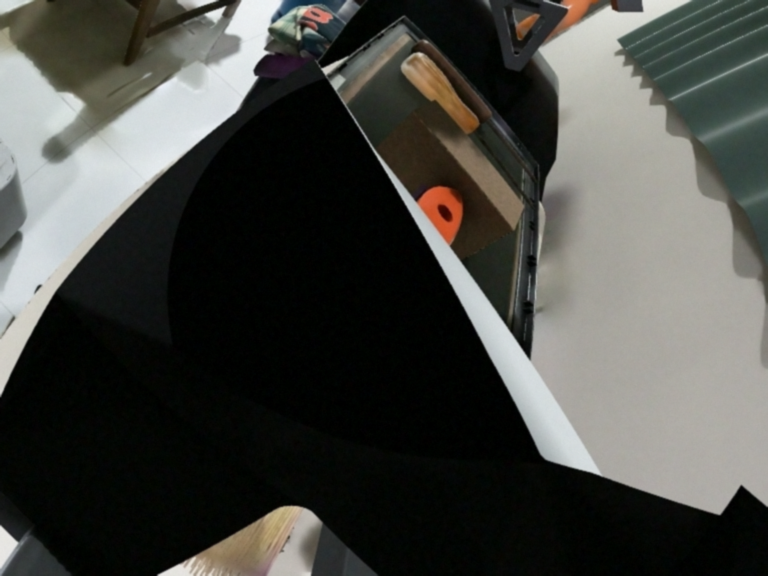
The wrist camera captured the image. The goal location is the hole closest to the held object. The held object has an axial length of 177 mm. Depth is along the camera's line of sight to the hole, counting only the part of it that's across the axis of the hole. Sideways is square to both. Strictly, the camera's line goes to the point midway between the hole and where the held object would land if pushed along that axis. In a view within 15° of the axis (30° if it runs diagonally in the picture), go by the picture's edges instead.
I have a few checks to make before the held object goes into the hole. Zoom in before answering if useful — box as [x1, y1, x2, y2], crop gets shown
[380, 130, 510, 260]
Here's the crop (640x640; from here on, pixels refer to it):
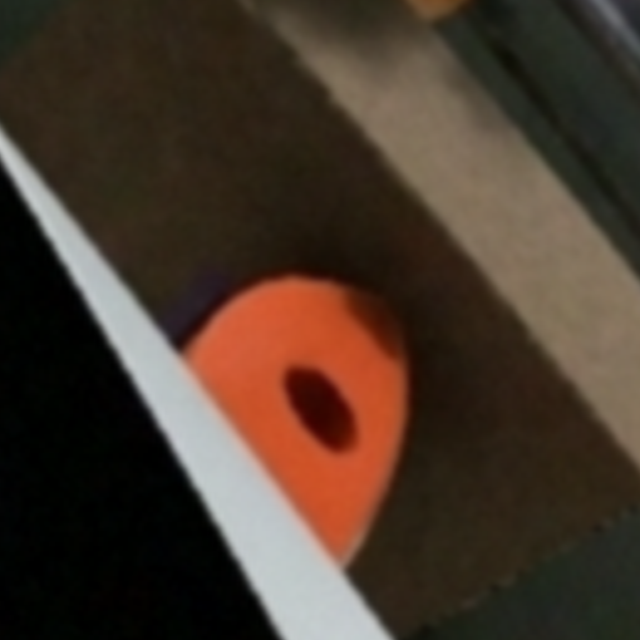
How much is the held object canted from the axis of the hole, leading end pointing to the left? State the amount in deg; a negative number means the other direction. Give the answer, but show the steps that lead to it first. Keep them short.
Leading end at (369, 328)
20 mm back along its center line: (291, 417)
If it were straight, that would be at (296, 417)
The difference has a component of 4.5 px to the left
At about 11.2 px/mm, that's 4.5 / 11.2 = 0.4 mm
Its back end leans asin(0.4 / 20) = 1° that way, so its leading end points to the right
So: -1
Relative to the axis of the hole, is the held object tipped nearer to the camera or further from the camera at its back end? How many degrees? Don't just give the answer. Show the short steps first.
Leading end at (369, 328)
20 mm back along its center line: (291, 417)
If it were straight, that would be at (296, 417)
The difference has a component of 3.0 px further from the camera
At about 9.1 px/mm, that's 3.0 / 9.1 = 0.3 mm
Its back end leans asin(0.3 / 20) = 1° that way, so its leading end points nearer to the camera
So: Further, 1°
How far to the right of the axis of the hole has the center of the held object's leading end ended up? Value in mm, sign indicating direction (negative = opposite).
3.1
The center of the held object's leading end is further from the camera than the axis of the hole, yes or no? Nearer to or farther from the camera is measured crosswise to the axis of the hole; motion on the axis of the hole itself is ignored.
No
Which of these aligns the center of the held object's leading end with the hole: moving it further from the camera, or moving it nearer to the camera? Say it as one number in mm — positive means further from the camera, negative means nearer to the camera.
15.3
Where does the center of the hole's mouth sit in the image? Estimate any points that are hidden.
(264, 405)
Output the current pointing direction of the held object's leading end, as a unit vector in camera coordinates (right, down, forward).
[0.49, -0.58, 0.65]
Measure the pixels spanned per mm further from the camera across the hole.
7.9
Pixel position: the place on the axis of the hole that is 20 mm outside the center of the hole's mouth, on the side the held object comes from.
(186, 497)
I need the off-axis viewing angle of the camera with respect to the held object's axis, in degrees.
32°
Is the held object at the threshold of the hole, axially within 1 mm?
Yes
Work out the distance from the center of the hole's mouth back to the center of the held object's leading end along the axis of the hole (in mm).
0.1 mm
